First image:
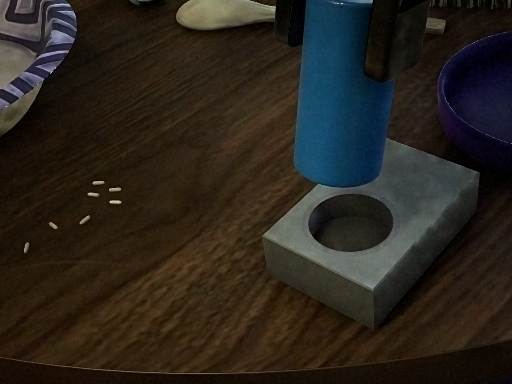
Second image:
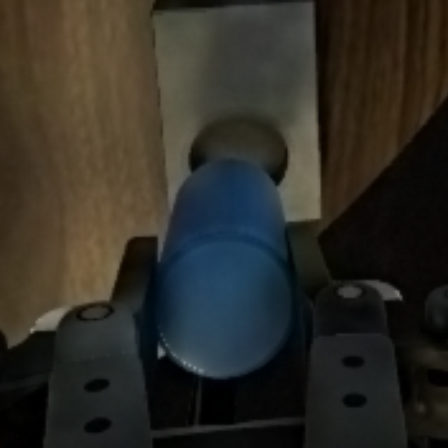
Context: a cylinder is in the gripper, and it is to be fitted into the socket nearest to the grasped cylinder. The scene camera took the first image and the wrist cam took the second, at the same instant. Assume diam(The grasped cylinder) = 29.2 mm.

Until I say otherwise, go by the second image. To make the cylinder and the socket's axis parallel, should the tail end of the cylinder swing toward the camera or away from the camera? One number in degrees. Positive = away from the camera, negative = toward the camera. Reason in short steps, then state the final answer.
If it were straight, the cylinder would be seen about 30° from end-on
It's seen about 18° from end-on
Its tail end leans 30 - 18 = 12° toward the camera, so its leading end points away from the camera
Final answer: 12
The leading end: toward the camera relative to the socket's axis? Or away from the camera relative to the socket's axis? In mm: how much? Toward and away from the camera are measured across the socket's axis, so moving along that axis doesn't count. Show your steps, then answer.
The second image: leading end at [228, 211], socket at [239, 159]
The first image: leading end at [337, 165], socket at [350, 221]
Let g be the gap along the axis, d the offset away from the second image's camera, and s the offset to the right in the second image
s ≈ -2.6 mm
In the second image it looks 13.6 mm out along the axis: 0.45 g + 0.89 d + 0.01 s = 13.6
In the first image it looks 18.7 mm out along the axis: 0.73 g - 0.51 d - 0.46 s = 18.7
Solving: g = 25.6 mm, d = 2.4 mm
Final answer: away, 2.4 mm
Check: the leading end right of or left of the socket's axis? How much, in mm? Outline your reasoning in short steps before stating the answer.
Leading end at [228, 211], socket at [239, 159]
Gap along the axis ≈ 25.7 mm
Pushed straight in, it lands at [230, 166]
Its miss has a component of 8.7 px left
Scale that way ≈ 3.34 px/mm
Offset = 8.7 / 3.34 = 2.6 mm
Final answer: left, 2.6 mm
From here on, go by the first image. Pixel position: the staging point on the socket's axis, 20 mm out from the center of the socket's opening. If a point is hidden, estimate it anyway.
[348, 178]
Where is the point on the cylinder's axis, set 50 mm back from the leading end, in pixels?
[353, 21]
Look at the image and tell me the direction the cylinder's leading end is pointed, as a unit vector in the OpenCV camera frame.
[-0.04, 0.85, 0.53]
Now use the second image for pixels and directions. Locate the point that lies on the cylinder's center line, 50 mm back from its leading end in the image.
[225, 286]
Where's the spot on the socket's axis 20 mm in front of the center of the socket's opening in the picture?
[238, 192]
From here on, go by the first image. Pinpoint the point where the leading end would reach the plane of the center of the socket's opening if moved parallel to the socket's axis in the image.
[340, 222]
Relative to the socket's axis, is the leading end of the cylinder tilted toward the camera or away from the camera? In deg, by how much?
toward, 9 degrees
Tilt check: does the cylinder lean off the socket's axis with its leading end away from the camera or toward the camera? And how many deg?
toward, 9 degrees
